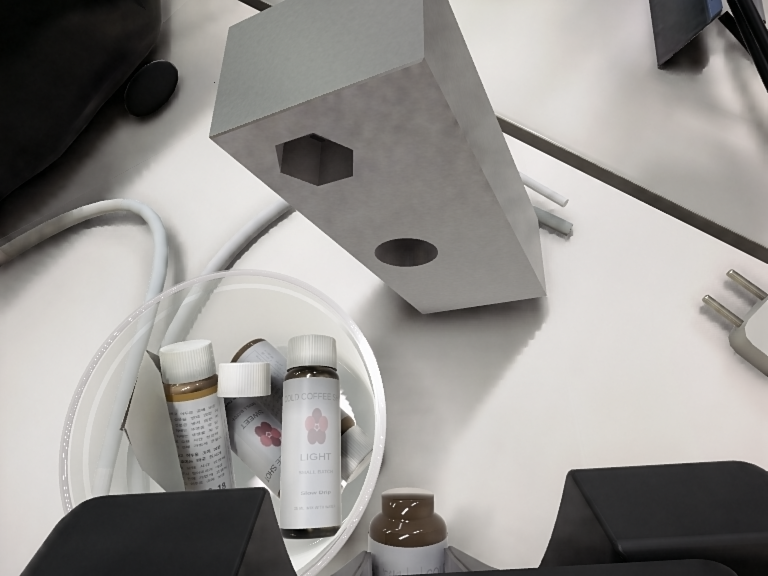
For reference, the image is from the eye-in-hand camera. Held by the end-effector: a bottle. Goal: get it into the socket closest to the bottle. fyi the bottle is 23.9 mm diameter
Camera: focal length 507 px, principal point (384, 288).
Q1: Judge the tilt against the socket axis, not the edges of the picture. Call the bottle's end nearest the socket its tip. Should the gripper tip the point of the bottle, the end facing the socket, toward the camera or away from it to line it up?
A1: Away from it
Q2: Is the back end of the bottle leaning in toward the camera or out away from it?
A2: away
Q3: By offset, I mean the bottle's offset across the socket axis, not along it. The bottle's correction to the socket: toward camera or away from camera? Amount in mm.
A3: Away from camera, 10.0 mm.
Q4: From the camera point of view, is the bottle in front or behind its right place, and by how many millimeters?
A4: In front, 10.0 mm
